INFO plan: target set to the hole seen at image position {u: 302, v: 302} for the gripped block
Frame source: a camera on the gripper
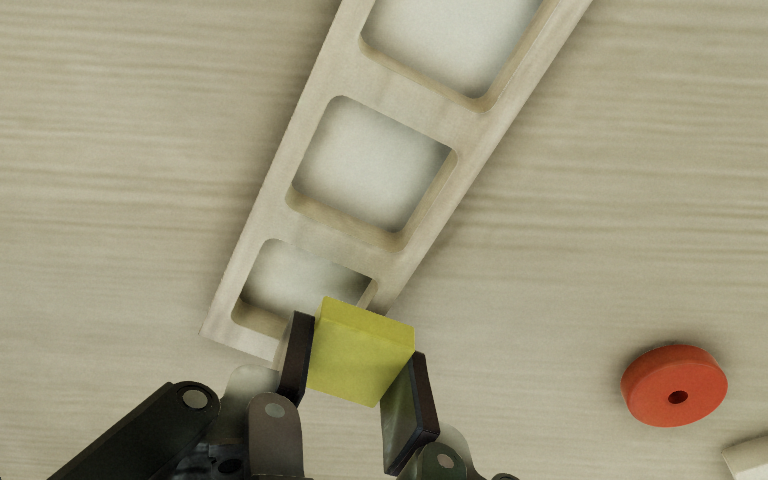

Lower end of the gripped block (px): [351, 341]
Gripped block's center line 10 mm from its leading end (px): [349, 365]
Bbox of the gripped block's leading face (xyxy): [290, 293, 415, 384]
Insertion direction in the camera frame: [0.02, -0.54, 0.84]
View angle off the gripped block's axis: 47°
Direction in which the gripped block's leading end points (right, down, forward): [0.03, -0.58, 0.81]
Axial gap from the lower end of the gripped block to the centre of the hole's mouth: 7.5 mm
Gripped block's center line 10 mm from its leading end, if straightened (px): [349, 363]
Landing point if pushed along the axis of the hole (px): [353, 326]
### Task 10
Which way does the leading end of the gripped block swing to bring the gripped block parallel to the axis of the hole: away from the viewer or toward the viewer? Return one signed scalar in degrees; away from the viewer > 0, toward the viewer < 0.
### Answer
3
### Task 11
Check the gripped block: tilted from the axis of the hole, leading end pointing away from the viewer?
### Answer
No
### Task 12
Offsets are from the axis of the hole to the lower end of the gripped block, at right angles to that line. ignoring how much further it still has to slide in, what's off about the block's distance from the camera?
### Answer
it's too far
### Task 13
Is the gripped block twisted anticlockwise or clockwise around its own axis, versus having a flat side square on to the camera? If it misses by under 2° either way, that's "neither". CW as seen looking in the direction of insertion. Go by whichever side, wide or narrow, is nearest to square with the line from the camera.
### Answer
Clockwise
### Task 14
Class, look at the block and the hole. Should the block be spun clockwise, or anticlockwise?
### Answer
clockwise
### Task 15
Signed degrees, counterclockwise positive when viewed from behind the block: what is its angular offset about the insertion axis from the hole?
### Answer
+2
